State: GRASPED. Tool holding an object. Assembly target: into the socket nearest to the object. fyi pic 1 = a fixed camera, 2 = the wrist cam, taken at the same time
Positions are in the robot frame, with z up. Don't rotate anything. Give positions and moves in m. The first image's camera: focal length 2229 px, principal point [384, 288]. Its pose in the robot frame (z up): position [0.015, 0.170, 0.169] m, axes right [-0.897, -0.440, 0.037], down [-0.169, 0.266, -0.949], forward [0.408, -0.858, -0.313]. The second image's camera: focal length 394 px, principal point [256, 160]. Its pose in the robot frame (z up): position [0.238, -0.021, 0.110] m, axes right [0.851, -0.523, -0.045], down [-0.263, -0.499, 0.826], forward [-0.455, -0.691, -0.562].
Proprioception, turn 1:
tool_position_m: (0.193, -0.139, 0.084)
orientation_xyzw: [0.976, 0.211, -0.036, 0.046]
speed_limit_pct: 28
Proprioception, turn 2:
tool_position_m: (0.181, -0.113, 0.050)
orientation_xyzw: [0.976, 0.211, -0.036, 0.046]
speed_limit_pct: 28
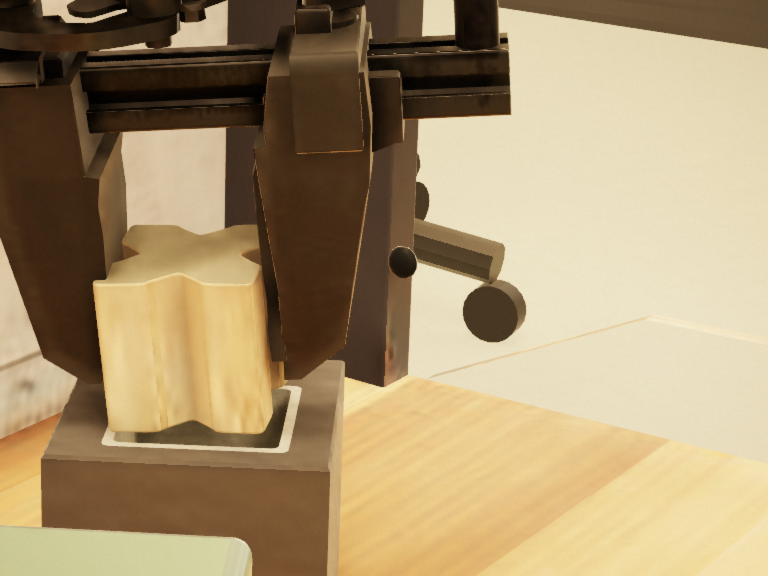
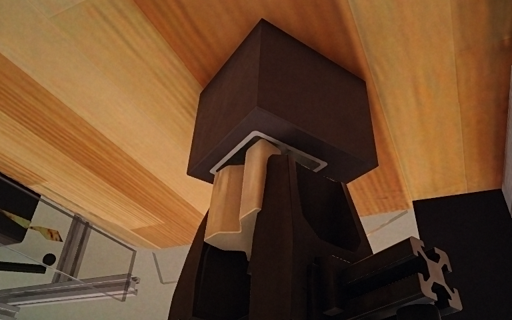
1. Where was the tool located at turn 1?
(0.193, -0.139, 0.084)

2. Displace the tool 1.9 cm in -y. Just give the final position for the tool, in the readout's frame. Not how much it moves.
(0.181, -0.132, 0.050)
